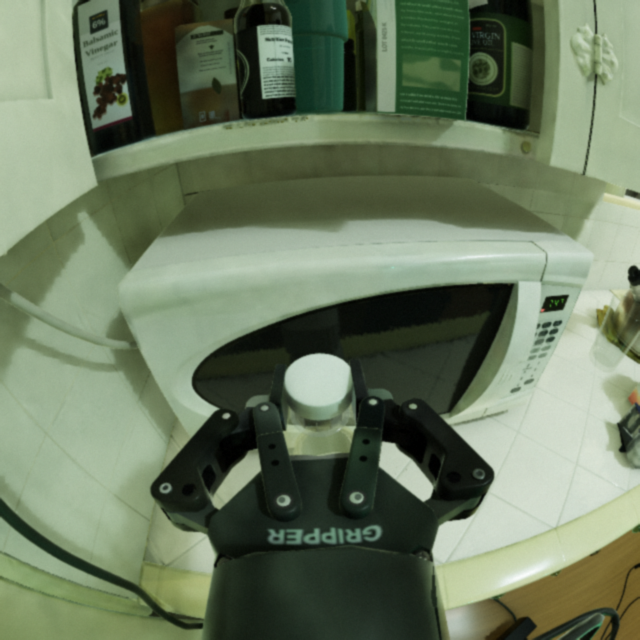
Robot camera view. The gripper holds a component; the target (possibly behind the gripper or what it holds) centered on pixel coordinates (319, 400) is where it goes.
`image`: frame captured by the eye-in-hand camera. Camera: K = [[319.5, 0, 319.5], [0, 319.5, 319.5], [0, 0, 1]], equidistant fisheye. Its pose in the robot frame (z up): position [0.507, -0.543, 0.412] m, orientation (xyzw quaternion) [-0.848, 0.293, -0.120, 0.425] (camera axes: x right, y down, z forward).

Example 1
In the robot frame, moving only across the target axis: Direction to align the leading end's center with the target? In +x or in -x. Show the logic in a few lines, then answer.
Move right ≈ -0.7 mm, along [0.84, -0.55, 0.00]
Move away from the camera ≈ 4.8 mm, along [0.55, 0.84, 0.00]
x: -0.7 × 0.84 + 4.8 × 0.55 = 2.1 mm
So: +x

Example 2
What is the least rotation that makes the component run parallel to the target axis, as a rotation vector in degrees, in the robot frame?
[-1, 0, 0]

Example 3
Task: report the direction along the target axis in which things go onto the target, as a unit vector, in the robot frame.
[0.00, 0.00, -1.00]

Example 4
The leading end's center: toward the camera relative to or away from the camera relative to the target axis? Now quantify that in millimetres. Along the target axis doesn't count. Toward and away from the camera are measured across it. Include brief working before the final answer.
Leading end at (319,392), target at (319,400)
Gap along the axis ≈ 14.2 mm
Pushed straight on, it lands at (320,406)
Its miss has a component of 6.0 px toward the camera
Scale that way ≈ 1.25 px/mm
Offset = 6.0 / 1.25 = 4.8 mm
So: 4.8 mm toward

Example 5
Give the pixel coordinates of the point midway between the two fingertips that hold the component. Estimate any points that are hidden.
(318,373)

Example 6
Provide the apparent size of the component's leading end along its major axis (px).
68

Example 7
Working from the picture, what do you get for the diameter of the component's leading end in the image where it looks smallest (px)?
52

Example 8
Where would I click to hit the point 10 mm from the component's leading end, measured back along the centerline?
(318,381)
